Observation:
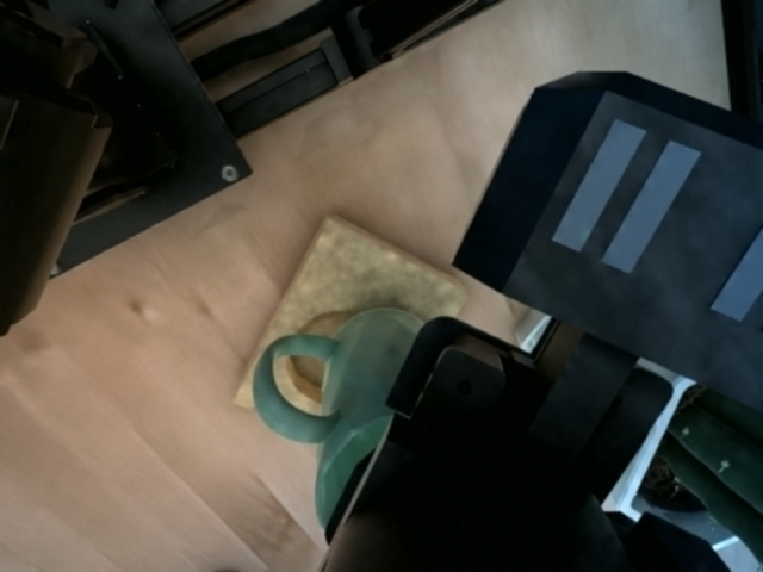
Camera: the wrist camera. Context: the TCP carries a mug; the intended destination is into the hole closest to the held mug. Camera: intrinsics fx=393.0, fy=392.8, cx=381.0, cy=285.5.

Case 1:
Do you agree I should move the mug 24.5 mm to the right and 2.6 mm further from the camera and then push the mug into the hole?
Not yet. That move goes the wrong way. Shift the mug 24.5 mm to the left and 2.6 mm further from the camera. Then slide it straight in.
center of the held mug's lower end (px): (381, 356)
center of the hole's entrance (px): (342, 360)
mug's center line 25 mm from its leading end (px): (388, 379)
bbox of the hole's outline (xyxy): [285, 309, 396, 406]
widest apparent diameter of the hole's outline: 113 px
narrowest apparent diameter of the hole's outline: 96 px
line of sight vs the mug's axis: 32.9°
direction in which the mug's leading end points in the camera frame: [-0.16, -0.36, 0.92]
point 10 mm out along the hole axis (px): (343, 368)
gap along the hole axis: 9.7 mm
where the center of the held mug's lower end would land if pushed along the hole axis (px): (378, 349)
